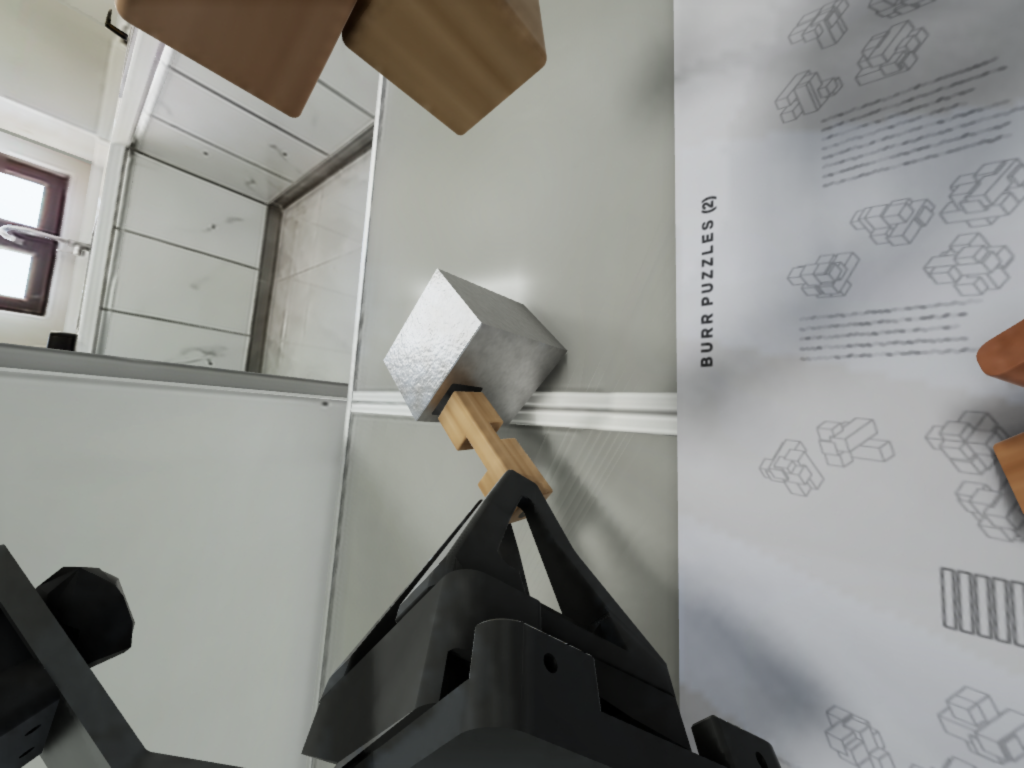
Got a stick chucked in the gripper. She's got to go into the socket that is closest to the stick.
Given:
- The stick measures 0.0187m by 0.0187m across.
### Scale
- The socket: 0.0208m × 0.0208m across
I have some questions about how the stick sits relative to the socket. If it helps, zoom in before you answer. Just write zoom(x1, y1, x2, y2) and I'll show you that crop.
zoom(400, 340, 550, 490)
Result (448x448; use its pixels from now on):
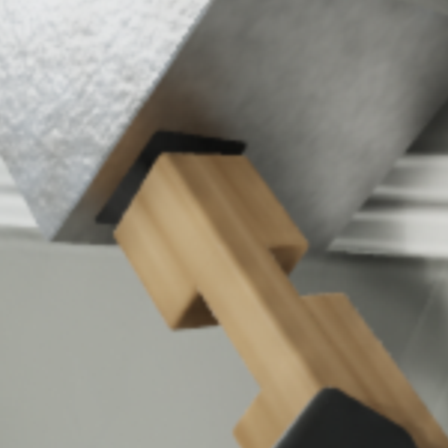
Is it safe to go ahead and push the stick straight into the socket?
Not yet. Turn the stick 5 degrees clockwise, as seen from its back end. Then push it straight in.
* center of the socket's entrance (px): (172, 182)
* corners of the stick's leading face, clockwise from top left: (158, 149), (247, 152), (197, 231), (109, 234)
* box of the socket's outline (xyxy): [92, 129, 249, 229]
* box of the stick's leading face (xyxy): [109, 149, 247, 234]
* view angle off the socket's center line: 55 degrees
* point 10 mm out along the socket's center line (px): (199, 224)
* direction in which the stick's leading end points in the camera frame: [-0.52, -0.66, 0.53]
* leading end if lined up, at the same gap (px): (178, 191)
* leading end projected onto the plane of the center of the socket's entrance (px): (173, 183)
